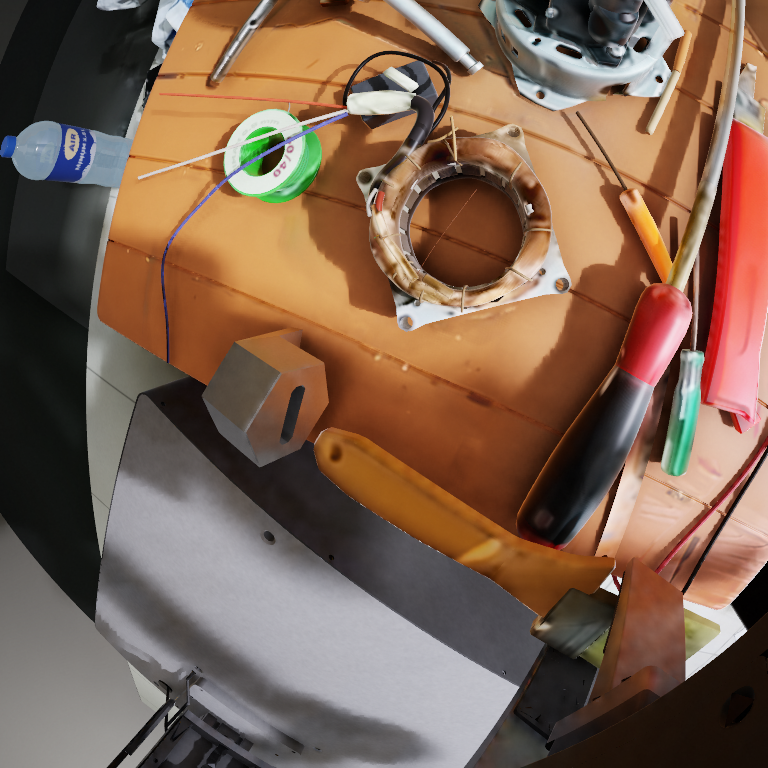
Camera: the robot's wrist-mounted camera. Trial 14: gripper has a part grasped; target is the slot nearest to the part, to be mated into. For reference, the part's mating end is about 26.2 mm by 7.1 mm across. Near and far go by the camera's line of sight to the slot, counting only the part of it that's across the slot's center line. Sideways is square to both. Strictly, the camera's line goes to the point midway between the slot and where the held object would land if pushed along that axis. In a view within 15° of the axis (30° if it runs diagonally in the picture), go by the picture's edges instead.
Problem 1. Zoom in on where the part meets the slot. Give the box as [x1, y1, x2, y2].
[230, 320, 520, 610]
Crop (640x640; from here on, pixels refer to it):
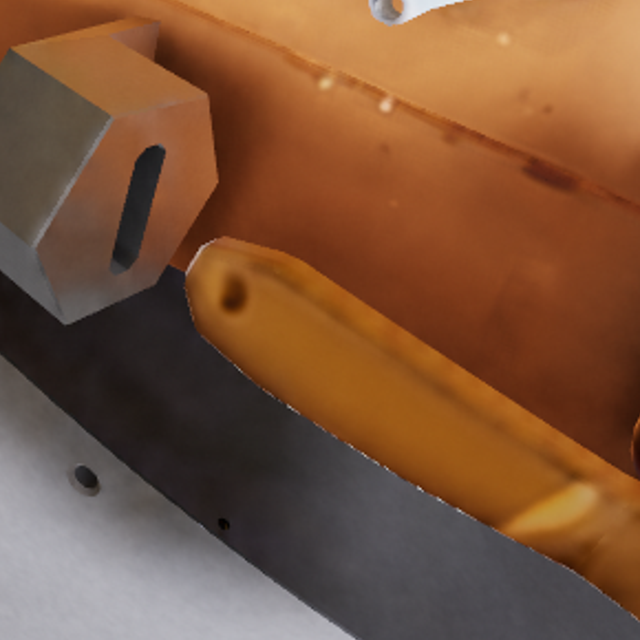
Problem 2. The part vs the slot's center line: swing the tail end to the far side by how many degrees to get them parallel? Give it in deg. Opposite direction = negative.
-0.5
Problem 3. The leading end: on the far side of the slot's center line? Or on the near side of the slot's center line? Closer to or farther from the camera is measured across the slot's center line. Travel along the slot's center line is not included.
far side
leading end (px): x=192, y=264
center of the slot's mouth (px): x=136, y=211
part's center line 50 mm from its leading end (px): x=416, y=416
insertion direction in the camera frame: [-0.81, -0.46, 0.37]
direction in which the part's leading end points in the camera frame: [-0.80, -0.47, 0.37]
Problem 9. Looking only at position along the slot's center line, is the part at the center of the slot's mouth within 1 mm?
no
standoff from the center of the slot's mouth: 8.7 mm
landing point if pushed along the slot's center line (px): x=159, y=240
